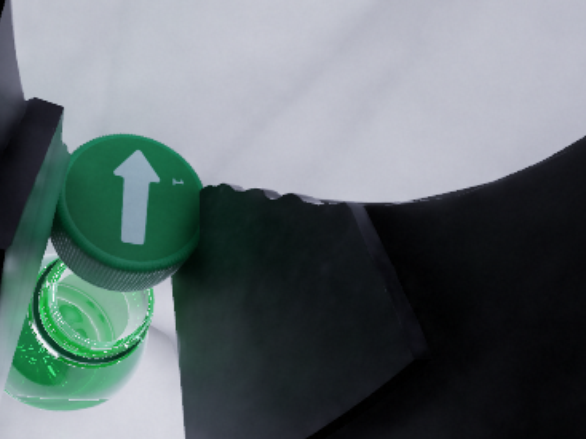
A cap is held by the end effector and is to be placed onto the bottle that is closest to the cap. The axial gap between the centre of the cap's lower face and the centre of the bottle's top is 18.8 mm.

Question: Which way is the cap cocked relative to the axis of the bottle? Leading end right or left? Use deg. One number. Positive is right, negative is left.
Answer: 2

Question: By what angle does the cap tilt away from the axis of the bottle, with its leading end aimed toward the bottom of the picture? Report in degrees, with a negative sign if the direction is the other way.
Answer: 4

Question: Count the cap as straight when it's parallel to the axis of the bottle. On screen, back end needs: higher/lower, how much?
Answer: Lower, 4°

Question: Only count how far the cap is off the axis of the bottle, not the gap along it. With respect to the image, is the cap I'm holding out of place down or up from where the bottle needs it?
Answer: up

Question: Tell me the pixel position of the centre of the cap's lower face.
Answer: (120, 223)

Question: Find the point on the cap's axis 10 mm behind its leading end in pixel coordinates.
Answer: (132, 201)

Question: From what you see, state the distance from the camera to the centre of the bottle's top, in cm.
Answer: 11.1 cm

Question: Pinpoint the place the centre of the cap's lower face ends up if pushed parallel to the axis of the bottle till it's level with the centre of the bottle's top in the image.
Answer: (100, 250)
